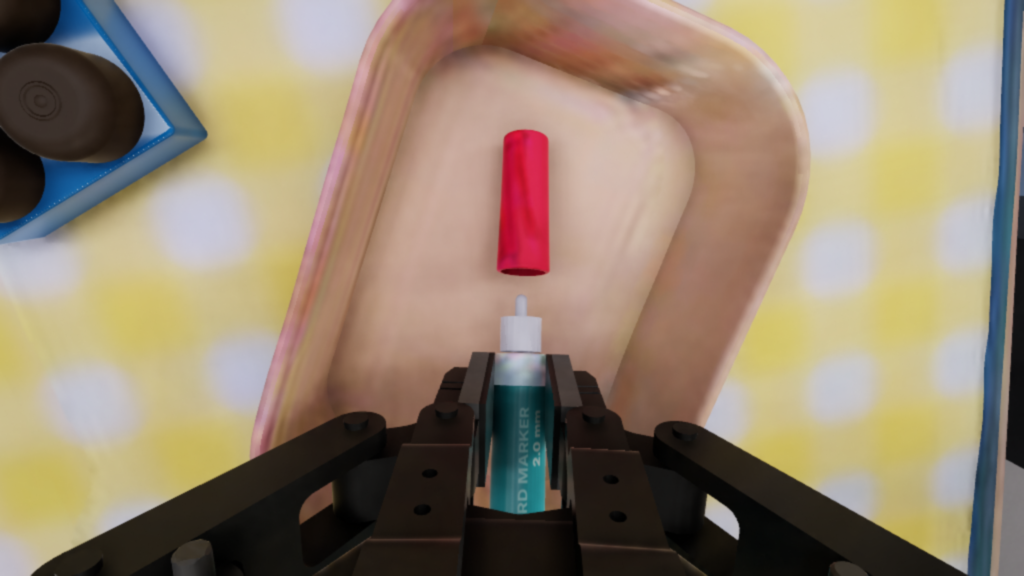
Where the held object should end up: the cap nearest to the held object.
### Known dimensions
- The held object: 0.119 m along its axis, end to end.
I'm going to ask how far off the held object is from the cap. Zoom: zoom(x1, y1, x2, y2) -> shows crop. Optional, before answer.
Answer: zoom(430, 250, 640, 460)
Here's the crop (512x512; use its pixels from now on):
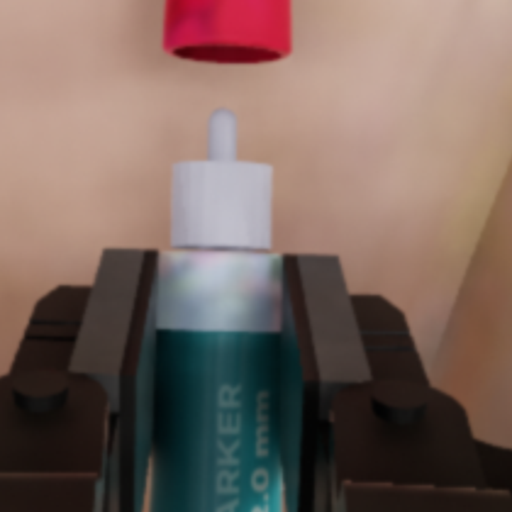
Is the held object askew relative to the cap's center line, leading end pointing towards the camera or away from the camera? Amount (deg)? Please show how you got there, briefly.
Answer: If it were straight, the held object would be seen about 83° from end-on
It's seen about 82° from end-on
Its back end leans 83 - 82 = 1° towards the camera, so its leading end points away from the camera
Final answer: 1° away
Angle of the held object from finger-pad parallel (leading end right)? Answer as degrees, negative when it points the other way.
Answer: -1
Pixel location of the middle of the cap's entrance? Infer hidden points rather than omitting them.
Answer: [226, 53]
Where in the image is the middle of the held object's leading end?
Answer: [223, 108]
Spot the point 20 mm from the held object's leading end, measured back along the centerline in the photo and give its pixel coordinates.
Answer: [220, 269]
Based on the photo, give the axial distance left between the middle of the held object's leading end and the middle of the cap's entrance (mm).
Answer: 6.7
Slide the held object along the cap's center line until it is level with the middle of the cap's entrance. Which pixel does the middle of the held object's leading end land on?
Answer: [224, 55]
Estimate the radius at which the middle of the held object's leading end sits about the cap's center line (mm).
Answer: 1.7
